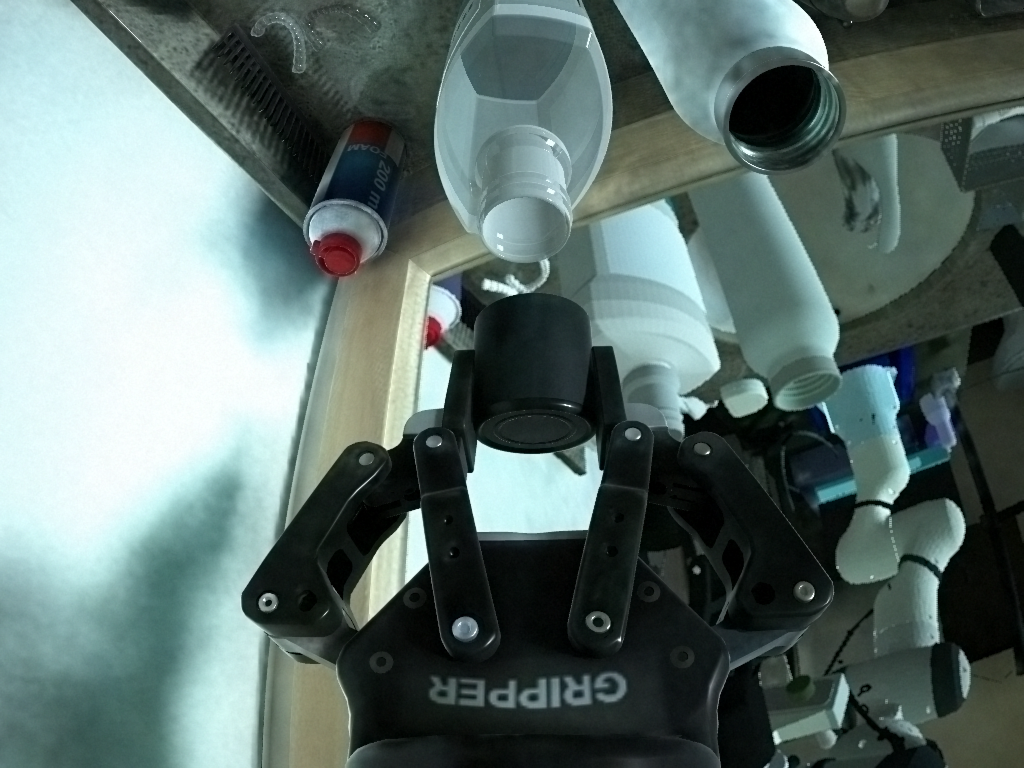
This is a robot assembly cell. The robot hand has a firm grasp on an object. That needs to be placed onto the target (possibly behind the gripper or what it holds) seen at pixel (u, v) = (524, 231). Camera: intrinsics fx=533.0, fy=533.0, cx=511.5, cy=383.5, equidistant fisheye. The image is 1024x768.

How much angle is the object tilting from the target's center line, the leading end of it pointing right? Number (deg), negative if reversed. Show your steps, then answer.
Leading end at (532, 327)
30 mm back along its center line: (534, 403)
If it were straight, that would be at (535, 399)
The difference has a component of 1.3 px left
At about 3.06 px/mm, that's 1.3 / 3.06 = 0.4 mm
Its tail end leans asin(0.4 / 30) = 1° that way, so its leading end points right
Final answer: 1

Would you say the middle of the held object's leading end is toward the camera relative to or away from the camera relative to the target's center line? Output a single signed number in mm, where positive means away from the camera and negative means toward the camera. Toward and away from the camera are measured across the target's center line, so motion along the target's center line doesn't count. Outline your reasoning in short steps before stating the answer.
Leading end at (532, 327), target at (524, 231)
Gap along the axis ≈ 32.7 mm
Pushed straight on, it lands at (529, 262)
Its miss has a component of 31.9 px away from the camera
Scale that way ≈ 1.9 px/mm
Offset = 31.9 / 1.9 = 16.8 mm
Final answer: 16.8

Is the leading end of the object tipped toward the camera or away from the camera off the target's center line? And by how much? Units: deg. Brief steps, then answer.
If it were straight, the object would be seen about 51° from end-on
It's seen about 56° from end-on
Its tail end leans 56 - 51 = 5° away from the camera, so its leading end points toward the camera
Final answer: 5° toward
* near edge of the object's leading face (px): (531, 291)
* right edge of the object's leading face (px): (590, 325)
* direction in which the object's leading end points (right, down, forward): [0.00, -0.88, 0.47]
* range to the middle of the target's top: 20.1 cm
